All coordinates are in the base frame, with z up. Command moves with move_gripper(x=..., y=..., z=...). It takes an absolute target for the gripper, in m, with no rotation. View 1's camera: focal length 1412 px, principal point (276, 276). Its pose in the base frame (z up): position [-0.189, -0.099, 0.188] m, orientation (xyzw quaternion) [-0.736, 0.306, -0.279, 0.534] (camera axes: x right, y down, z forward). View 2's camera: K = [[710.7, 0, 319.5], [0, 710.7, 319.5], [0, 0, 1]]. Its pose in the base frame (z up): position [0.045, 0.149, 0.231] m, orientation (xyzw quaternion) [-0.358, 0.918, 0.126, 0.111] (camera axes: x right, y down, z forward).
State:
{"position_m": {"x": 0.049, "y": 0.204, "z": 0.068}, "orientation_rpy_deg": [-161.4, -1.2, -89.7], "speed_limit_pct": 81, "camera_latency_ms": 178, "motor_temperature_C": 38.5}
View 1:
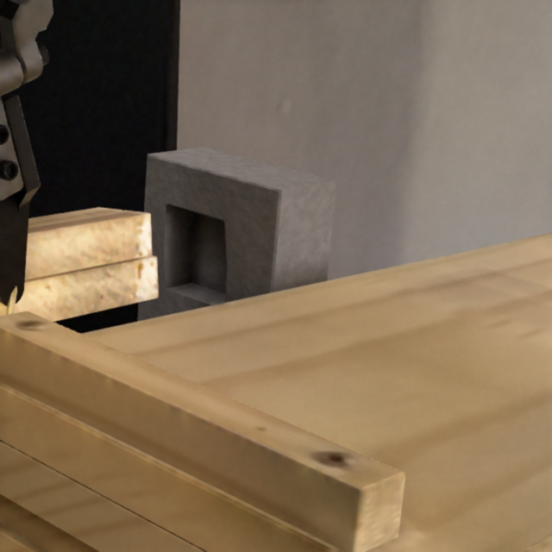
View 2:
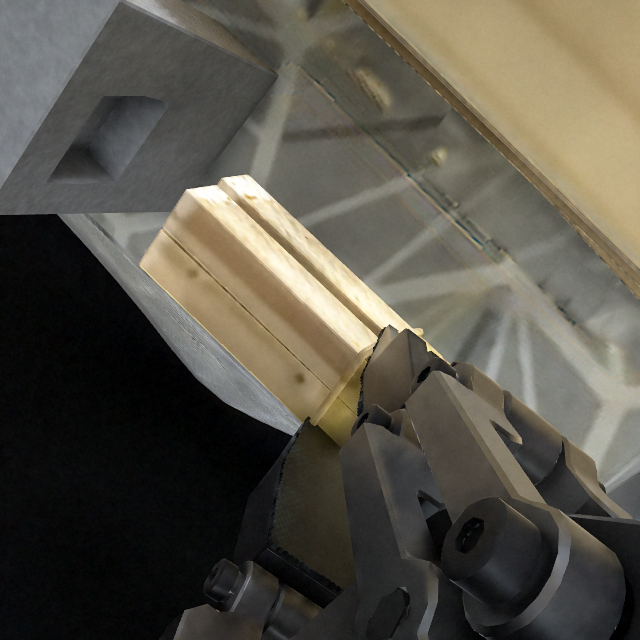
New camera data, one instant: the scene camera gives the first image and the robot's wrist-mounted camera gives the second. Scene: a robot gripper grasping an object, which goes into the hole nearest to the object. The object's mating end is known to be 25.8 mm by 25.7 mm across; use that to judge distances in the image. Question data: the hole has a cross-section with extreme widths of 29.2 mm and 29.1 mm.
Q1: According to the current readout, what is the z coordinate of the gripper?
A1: 0.068 m

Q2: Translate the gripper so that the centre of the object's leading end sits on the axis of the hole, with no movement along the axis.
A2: move_gripper(x=0.049, y=0.207, z=0.061)

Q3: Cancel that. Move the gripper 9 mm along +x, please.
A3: move_gripper(x=0.058, y=0.204, z=0.068)
